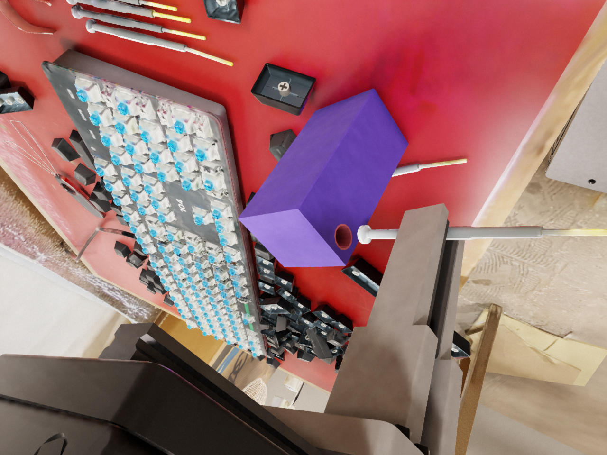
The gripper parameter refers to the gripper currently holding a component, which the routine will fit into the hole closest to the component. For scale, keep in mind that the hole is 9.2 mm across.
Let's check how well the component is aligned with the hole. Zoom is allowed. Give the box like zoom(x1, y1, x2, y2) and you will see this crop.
zoom(300, 190, 410, 300)
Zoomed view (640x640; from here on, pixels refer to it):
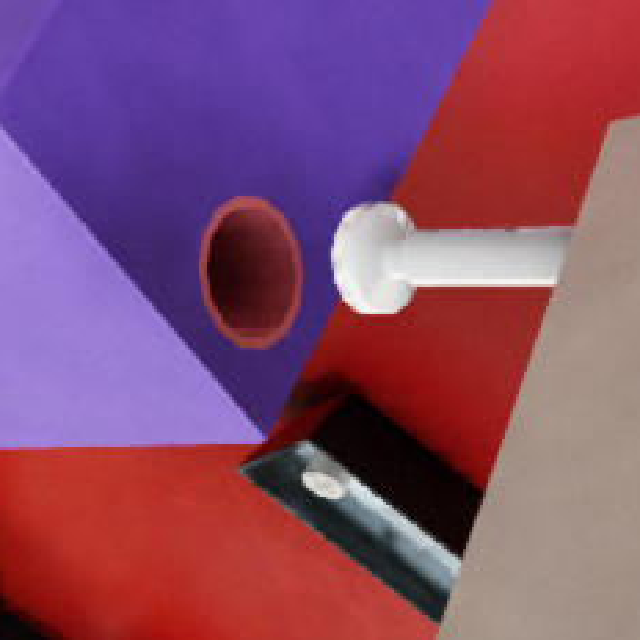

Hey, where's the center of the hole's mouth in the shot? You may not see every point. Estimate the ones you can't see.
(251, 272)

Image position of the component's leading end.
(362, 258)

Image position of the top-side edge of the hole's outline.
(246, 205)

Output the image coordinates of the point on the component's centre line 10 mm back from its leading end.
(489, 257)

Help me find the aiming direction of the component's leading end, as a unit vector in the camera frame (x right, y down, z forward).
[-0.69, 0.02, 0.72]

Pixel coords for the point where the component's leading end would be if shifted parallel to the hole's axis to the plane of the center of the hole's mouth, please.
(218, 270)

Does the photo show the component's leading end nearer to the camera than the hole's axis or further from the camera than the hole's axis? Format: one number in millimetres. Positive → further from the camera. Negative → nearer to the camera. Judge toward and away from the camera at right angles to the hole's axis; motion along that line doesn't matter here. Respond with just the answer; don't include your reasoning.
-3.4

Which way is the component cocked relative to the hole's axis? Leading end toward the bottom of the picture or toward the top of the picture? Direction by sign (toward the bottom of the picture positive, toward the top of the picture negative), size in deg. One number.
-3

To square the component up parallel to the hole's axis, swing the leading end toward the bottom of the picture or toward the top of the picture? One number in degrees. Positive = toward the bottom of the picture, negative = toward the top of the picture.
+3

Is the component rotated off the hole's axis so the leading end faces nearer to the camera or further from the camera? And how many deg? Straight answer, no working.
0°
